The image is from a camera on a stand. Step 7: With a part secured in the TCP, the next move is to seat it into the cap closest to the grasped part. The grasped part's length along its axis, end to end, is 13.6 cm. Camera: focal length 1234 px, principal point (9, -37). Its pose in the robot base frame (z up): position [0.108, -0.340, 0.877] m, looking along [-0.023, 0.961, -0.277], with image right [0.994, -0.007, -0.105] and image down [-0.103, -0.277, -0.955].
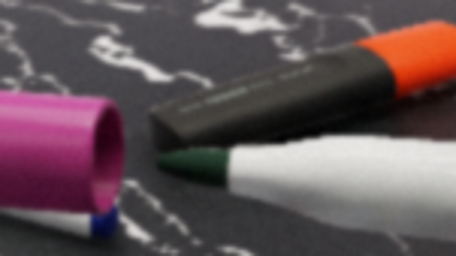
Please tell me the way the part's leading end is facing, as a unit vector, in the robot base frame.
[-0.95, 0.32, 0.06]
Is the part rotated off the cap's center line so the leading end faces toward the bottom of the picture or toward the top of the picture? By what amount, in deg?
1° up
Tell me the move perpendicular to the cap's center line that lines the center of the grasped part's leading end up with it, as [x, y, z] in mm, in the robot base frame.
[0.0, -0.1, 0.2]
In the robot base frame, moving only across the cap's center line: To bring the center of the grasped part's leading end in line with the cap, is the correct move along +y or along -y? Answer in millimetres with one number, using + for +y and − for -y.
-0.1
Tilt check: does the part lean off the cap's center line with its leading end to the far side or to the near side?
near side
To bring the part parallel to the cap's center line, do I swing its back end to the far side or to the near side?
near side
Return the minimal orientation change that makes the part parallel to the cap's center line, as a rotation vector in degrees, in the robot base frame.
[-1, -2, -3]
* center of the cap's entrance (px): (107, 157)
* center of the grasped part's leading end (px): (156, 162)
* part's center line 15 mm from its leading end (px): (325, 179)
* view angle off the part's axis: 79°
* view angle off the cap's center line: 73°
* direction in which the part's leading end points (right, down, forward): [-0.95, -0.05, 0.31]
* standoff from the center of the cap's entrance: 4.6 mm
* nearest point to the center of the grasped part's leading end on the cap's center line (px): (156, 161)
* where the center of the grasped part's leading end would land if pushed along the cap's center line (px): (108, 158)
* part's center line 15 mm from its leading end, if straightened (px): (323, 176)
